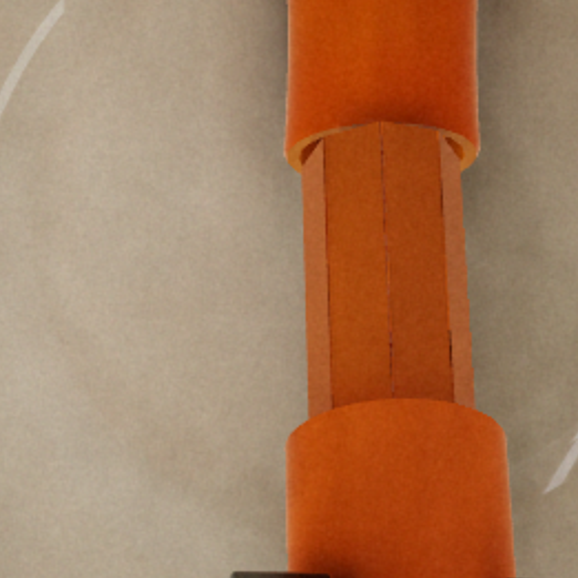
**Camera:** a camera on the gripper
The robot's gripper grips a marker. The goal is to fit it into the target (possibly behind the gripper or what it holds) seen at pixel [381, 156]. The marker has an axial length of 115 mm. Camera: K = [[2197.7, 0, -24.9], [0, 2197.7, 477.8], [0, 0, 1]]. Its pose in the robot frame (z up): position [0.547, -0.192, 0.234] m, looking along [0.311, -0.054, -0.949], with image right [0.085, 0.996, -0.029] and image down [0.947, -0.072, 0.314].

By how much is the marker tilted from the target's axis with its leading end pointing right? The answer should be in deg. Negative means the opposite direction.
-2
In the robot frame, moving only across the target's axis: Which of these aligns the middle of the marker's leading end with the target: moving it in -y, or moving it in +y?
+y
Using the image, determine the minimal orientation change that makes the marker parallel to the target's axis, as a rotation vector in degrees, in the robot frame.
[2, 12, 0]
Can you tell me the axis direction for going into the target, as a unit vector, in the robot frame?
[-0.86, 0.10, -0.50]
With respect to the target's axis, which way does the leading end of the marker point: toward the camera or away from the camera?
away
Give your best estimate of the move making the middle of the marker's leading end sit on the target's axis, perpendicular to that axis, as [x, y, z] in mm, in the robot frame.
[5.1, 1.2, -8.5]
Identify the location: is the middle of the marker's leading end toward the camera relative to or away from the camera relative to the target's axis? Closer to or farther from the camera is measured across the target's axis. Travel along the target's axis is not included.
toward
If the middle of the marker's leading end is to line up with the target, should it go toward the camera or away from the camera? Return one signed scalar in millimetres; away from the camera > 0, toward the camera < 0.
10.0
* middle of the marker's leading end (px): (380, 164)
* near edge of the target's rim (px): (381, 126)
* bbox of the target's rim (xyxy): [299, 127, 464, 184]
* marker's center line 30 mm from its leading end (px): (394, 479)
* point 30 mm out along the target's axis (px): (379, 476)
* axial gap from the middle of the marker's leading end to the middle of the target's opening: 4.4 mm
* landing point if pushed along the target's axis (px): (380, 116)
